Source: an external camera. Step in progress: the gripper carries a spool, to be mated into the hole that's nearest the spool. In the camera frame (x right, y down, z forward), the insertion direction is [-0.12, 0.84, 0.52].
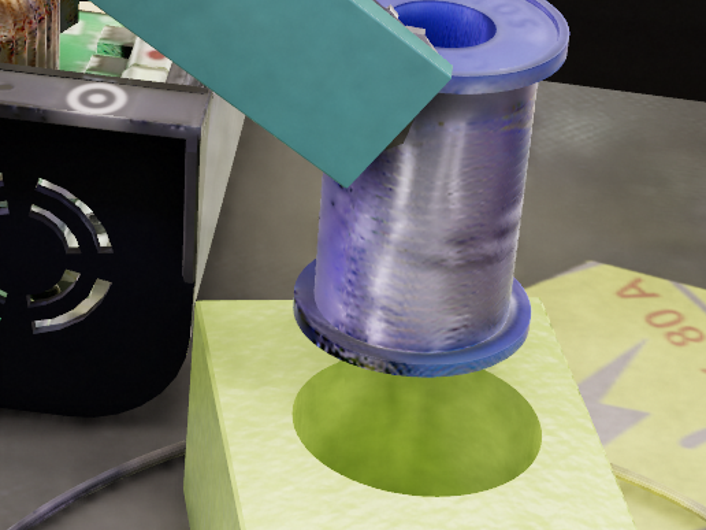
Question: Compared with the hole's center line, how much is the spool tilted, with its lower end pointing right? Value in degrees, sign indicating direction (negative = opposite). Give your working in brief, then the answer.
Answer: Lower end at (412, 312)
50 mm back along its center line: (436, 36)
If it were straight, that would be at (445, 39)
The difference has a component of 9.5 px left
At about 6.48 px/mm, that's 9.5 / 6.48 = 1.5 mm
Its top leans asin(1.5 / 50) = 2° that way, so its lower end points right
Answer: 2
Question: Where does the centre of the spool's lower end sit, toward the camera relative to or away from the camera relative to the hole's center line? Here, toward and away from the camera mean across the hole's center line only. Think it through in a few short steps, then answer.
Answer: Lower end at (412, 312), hole at (418, 421)
Gap along the axis ≈ 20.8 mm
Pushed straight in, it lands at (400, 415)
Its miss has a component of 3.5 px away from the camera
Scale that way ≈ 3.33 px/mm
Offset = 3.5 / 3.33 = 1.1 mm
Answer: away
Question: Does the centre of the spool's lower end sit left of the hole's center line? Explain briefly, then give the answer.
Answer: Lower end at (412, 312), hole at (418, 421)
Gap along the axis ≈ 20.8 mm
Pushed straight in, it lands at (400, 415)
Its miss has a component of 18.7 px left
Scale that way ≈ 5.9 px/mm
Offset = 18.7 / 5.9 = 3.2 mm
Answer: yes
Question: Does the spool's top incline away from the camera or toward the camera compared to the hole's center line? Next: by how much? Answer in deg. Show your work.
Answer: Lower end at (412, 312)
50 mm back along its center line: (436, 36)
If it were straight, that would be at (445, 39)
The difference has a component of 1.2 px away from the camera
At about 2.78 px/mm, that's 1.2 / 2.78 = 0.4 mm
Its top leans asin(0.4 / 50) = 0° that way
Answer: 0 deg
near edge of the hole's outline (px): (409, 495)
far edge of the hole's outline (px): (426, 353)
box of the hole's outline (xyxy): [292, 352, 541, 497]
